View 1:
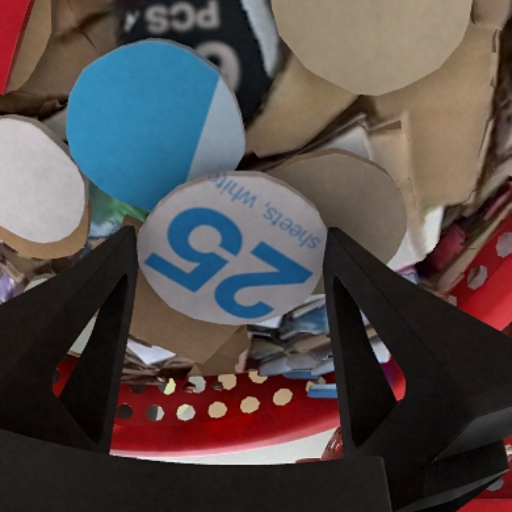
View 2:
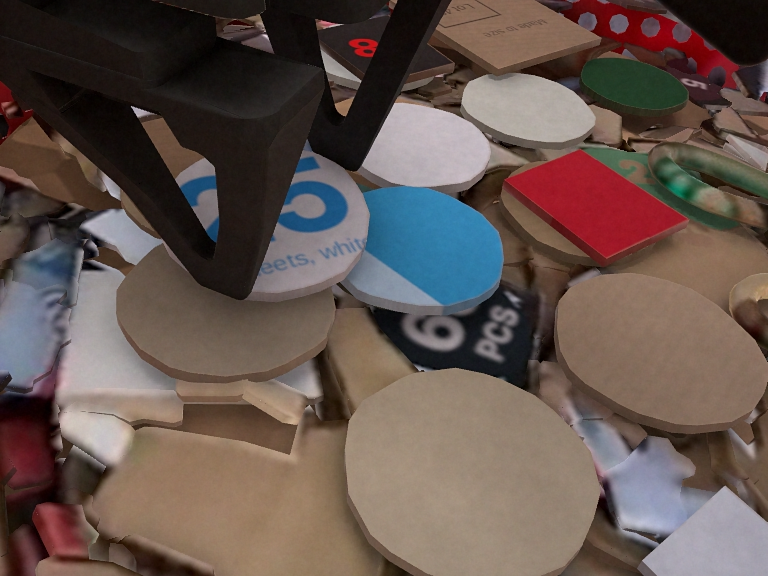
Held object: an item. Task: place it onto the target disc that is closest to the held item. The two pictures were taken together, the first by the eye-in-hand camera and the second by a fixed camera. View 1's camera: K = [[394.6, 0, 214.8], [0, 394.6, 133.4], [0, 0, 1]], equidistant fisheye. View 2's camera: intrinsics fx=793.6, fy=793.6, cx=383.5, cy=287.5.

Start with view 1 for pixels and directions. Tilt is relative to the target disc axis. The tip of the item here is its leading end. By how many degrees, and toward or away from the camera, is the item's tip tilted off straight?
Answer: 5 degrees, away from the camera.
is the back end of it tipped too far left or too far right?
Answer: right
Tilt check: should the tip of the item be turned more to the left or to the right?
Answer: right
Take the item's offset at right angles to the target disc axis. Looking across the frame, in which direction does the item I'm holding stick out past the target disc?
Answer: To the left.
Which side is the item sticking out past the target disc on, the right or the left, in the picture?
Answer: left
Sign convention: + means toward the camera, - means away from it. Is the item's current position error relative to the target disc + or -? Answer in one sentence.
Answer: The error is -.
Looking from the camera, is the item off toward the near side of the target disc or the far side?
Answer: Far side
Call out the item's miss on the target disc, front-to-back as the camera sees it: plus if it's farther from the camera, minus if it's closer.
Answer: +3 mm
